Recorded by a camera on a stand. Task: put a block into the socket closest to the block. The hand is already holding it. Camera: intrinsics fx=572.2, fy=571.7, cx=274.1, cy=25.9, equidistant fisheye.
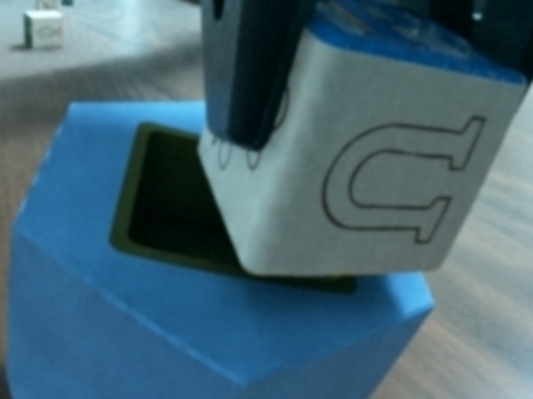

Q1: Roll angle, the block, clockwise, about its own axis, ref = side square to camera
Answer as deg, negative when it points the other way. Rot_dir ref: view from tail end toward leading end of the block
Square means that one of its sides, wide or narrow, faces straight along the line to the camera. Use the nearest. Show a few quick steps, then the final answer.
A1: Across its leading end, its midline runs from [214, 204] to [395, 215]
Square to the camera, that would run from [218, 174] to [407, 245]
So it's rolled about 33° counterclockwise
Answer: -33
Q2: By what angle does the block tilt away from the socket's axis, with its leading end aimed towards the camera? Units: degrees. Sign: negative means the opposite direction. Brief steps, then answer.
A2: If it were straight, the block would be seen about 57° from end-on
It's seen about 60° from end-on
Its tail end leans 60 - 57 = 3° farther from the camera, so its leading end points closer to the camera
Answer: 3
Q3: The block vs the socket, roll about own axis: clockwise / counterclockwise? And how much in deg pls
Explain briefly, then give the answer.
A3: Across its leading end, its midline runs from [214, 204] to [395, 215]
Matched to the socket, that would run from [212, 191] to [403, 226]
So it's rolled about 12° counterclockwise
Answer: 12° counterclockwise
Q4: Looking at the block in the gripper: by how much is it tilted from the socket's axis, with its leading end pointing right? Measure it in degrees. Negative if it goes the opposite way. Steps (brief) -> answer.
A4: Leading end at [312, 211]
30 mm back along its center line: [382, 23]
If it were straight, that would be at [389, 28]
The difference has a component of 7.1 px left
At about 7.61 px/mm, that's 7.1 / 7.61 = 0.9 mm
Its tail end leans asin(0.9 / 30) = 2° that way, so its leading end points right
Answer: 2
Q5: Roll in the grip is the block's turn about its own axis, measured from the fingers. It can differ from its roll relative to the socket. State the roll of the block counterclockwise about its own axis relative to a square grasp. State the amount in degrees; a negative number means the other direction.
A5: 5
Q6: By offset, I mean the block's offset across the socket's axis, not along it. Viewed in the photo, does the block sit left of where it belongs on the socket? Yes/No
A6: No
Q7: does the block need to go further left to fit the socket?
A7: yes
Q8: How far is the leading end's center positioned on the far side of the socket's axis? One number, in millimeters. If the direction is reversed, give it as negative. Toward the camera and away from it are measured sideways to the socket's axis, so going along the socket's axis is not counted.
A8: -3.9
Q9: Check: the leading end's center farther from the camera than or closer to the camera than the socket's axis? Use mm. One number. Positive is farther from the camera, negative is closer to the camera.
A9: -3.9
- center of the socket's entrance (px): [235, 199]
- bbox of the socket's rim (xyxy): [125, 128, 342, 283]
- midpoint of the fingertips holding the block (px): [347, 159]
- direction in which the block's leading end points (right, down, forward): [-0.29, 0.93, 0.23]
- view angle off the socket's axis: 55°
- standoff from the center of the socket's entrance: 5.8 mm
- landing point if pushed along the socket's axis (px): [299, 240]
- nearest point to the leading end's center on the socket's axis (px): [245, 171]
